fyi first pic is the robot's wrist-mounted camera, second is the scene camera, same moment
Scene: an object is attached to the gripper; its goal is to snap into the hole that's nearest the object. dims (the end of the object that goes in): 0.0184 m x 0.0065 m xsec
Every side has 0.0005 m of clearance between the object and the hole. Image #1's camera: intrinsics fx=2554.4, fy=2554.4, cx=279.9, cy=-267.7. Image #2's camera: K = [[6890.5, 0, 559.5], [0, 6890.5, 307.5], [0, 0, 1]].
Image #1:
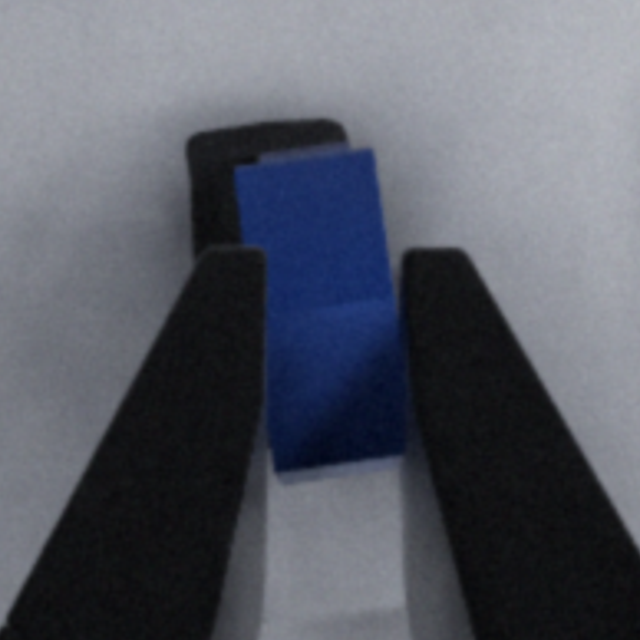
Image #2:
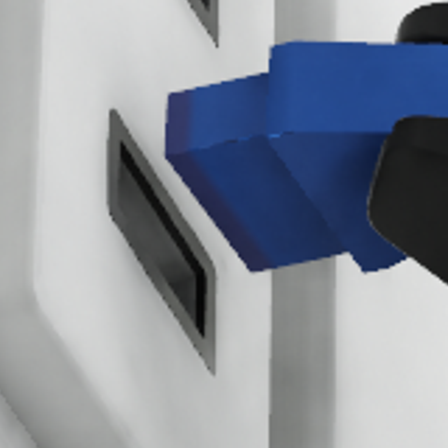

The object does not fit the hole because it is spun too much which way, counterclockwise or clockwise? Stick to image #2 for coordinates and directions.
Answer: counterclockwise
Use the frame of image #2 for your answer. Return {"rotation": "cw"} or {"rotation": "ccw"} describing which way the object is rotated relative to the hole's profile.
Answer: {"rotation": "ccw"}
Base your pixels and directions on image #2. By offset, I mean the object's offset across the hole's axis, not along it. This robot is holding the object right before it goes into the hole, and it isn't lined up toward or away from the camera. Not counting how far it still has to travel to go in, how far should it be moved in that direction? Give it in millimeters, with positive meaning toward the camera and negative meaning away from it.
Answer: +0.7 mm
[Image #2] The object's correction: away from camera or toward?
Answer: Toward the camera.
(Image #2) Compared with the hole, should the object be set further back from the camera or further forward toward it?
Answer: Further forward
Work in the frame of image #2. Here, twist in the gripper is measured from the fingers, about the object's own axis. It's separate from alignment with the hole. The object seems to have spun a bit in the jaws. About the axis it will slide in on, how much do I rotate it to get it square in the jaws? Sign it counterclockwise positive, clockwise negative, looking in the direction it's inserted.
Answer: -8.5°
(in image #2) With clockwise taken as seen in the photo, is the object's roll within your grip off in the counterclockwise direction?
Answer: Yes
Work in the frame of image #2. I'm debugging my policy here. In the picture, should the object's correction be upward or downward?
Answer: Downward
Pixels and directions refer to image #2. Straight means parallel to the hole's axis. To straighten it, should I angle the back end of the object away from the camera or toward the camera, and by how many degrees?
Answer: Away from the camera, 2.9 degrees
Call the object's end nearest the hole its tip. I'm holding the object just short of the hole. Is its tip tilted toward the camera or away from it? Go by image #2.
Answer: Away from the camera.
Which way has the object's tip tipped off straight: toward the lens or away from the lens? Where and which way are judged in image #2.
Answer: Away from the lens, by 2.9°.
